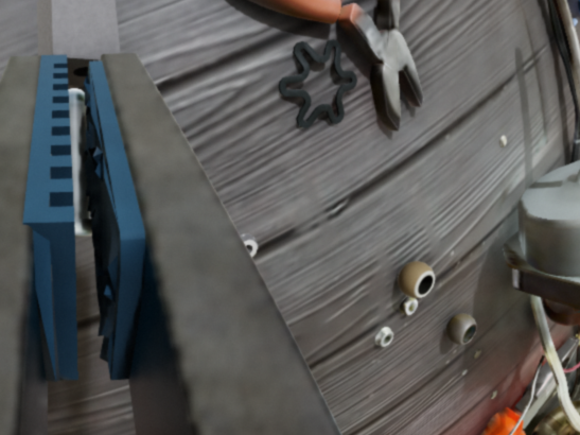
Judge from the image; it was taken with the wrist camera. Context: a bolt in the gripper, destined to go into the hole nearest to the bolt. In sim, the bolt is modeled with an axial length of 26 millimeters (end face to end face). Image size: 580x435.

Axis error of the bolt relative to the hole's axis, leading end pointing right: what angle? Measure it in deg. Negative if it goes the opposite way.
1
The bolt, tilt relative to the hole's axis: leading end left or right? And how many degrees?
Right, 1°
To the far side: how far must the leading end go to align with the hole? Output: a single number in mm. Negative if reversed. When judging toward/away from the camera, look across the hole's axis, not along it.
4.7
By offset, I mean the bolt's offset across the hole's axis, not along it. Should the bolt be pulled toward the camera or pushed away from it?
pushed
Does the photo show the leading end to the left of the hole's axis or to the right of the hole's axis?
Left
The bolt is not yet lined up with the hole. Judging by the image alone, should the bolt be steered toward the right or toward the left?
Toward the right
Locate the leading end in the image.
(73, 91)
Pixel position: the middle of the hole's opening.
(85, 71)
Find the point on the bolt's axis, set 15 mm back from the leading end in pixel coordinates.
(76, 172)
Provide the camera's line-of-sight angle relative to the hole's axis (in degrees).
67°
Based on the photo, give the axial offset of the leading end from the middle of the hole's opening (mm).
5.7 mm
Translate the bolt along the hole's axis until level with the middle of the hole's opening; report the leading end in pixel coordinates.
(72, 62)
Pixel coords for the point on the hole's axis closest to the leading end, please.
(87, 99)
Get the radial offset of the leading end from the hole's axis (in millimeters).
5.3 mm
